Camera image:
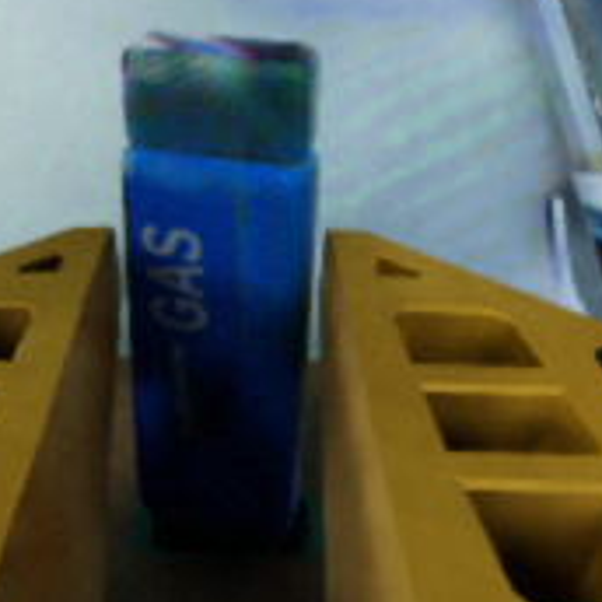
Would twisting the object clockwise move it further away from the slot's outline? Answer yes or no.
Yes
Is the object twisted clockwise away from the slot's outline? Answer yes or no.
Yes
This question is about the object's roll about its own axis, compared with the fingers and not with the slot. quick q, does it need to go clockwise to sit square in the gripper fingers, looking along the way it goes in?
no
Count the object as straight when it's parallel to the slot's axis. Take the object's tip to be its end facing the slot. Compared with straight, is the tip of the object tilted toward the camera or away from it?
The tip is tilted 5° away from the camera.
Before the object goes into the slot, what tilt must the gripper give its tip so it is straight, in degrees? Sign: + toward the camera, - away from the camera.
+5°
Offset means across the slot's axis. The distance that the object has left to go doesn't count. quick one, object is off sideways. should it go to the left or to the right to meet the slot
to the right
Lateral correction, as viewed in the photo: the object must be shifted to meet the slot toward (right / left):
Right
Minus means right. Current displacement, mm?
1.7 mm
